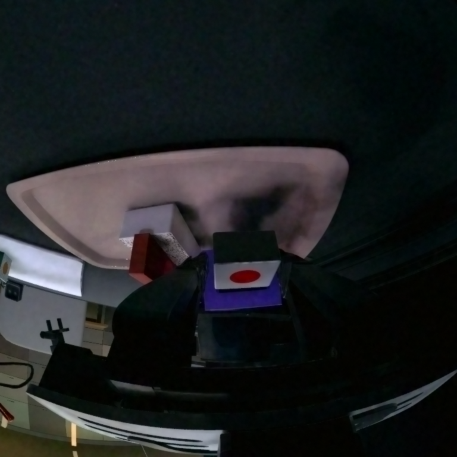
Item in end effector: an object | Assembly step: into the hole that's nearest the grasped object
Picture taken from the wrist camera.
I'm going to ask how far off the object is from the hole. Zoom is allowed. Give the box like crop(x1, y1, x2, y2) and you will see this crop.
crop(190, 210, 290, 310)
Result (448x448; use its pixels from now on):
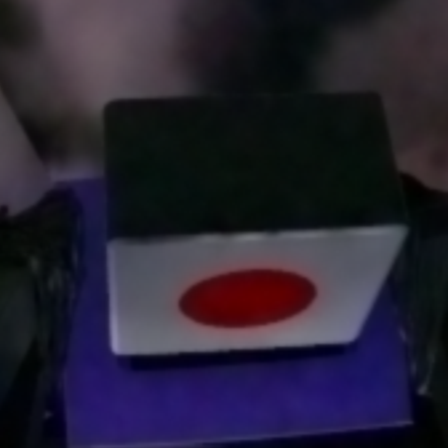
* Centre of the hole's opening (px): [233, 296]
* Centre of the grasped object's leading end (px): [230, 291]
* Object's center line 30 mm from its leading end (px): [244, 188]
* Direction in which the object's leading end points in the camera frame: [-0.01, 0.61, 0.79]
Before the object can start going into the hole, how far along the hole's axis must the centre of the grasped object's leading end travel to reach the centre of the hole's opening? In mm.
Can't tell exactly from nearly end-on: probably 0 to 11 mm. A look from the side would help.
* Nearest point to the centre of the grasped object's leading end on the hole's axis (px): [232, 293]
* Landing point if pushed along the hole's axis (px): [230, 294]
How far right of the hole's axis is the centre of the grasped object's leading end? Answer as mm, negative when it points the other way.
0
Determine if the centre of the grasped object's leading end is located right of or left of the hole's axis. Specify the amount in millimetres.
0 mm
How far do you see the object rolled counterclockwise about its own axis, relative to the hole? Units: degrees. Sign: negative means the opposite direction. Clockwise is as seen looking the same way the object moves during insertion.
-0.1
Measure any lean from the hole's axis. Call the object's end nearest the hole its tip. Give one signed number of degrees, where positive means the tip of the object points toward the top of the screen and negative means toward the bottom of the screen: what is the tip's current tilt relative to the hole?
-21.1
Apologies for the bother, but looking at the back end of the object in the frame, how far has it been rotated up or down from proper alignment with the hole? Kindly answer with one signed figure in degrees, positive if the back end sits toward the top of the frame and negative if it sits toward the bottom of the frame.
+21.1°
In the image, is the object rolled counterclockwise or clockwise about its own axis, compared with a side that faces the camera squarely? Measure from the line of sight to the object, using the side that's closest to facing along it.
Counterclockwise
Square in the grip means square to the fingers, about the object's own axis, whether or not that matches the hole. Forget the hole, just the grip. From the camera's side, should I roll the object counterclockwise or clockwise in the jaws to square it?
clockwise
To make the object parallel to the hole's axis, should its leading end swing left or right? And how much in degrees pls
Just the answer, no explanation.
Right, 3.9°
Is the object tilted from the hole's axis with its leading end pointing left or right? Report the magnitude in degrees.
Left, 3.9°
